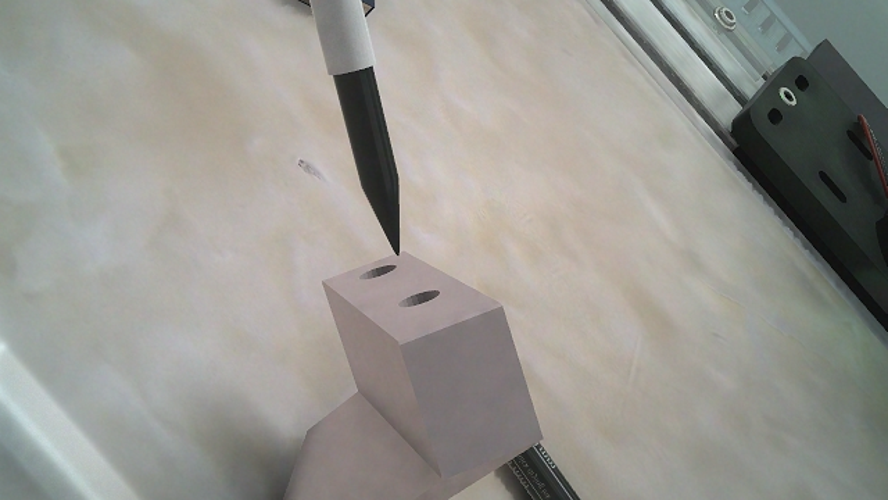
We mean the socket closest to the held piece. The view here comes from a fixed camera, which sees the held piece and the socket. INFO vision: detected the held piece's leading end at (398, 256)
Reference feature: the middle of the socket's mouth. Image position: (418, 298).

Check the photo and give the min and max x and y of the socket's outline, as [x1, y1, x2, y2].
[397, 290, 440, 307]
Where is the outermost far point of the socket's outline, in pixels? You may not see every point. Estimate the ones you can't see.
(417, 293)
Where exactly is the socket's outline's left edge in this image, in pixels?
(397, 305)
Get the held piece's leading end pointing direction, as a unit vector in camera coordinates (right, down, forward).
[0.22, 0.94, 0.24]
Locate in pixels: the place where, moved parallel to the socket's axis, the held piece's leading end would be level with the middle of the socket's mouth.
(409, 290)
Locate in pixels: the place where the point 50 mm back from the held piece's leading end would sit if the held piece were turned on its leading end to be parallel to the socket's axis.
(323, 24)
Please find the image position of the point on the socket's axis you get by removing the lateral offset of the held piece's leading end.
(407, 263)
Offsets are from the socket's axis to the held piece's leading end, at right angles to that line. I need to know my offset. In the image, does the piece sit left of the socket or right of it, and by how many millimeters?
Left of it, 1 mm
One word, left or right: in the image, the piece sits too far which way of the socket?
left
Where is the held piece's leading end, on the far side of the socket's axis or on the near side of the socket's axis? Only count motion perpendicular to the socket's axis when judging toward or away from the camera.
Far side
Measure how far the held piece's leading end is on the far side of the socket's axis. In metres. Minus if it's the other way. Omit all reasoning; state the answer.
0.009
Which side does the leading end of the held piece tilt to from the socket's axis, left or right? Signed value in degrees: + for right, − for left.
-4
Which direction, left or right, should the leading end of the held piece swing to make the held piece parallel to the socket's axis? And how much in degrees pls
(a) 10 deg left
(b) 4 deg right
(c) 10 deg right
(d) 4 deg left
b
